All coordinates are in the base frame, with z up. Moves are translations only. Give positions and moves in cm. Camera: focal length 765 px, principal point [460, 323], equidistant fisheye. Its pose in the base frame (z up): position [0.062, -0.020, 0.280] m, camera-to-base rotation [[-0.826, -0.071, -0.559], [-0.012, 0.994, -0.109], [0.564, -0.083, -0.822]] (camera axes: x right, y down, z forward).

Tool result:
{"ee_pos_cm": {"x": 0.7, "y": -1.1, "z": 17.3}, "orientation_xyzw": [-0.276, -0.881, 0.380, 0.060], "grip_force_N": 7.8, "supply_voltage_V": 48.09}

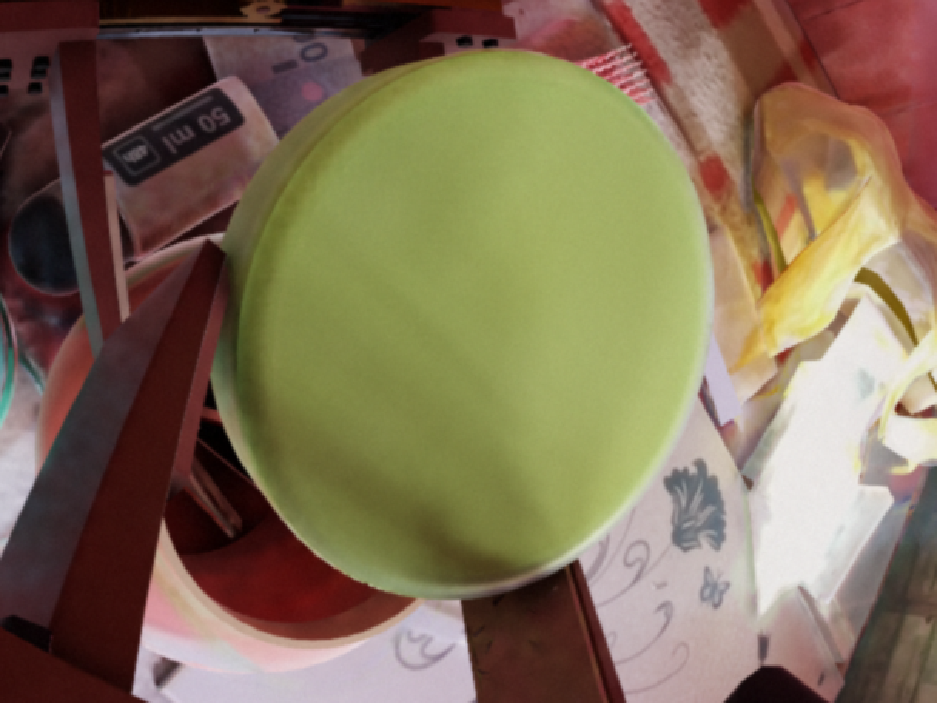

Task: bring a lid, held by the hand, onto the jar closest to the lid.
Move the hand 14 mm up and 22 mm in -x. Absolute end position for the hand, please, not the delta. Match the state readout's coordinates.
{"x": -1.5, "y": -1.1, "z": 18.7}
